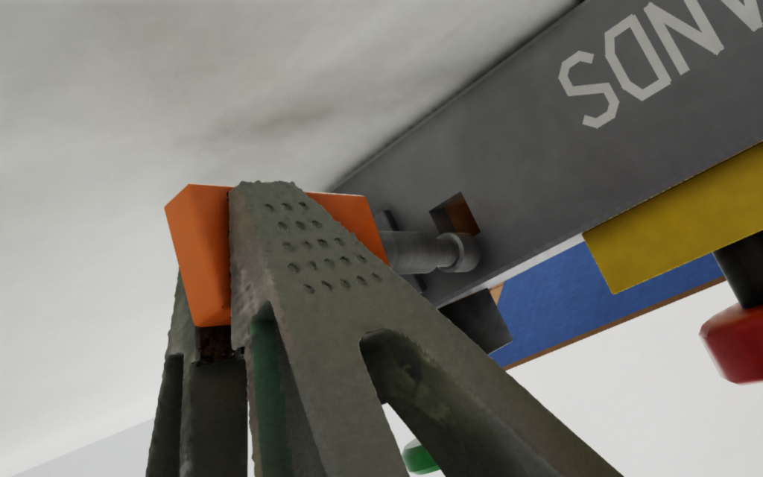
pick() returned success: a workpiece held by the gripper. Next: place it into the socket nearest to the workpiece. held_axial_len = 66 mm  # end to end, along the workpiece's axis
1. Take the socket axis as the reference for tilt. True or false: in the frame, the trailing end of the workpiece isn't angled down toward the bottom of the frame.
True
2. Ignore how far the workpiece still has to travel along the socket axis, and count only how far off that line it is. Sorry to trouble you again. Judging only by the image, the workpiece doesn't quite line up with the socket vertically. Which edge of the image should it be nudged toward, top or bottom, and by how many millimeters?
Top, 6.9 mm
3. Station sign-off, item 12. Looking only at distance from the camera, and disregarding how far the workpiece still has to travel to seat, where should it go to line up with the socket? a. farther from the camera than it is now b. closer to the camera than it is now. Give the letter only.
a
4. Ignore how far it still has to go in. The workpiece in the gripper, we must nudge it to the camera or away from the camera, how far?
Away from the camera, 1.4 mm.
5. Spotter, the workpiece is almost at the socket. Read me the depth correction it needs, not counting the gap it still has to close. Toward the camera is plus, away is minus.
-1.4 mm
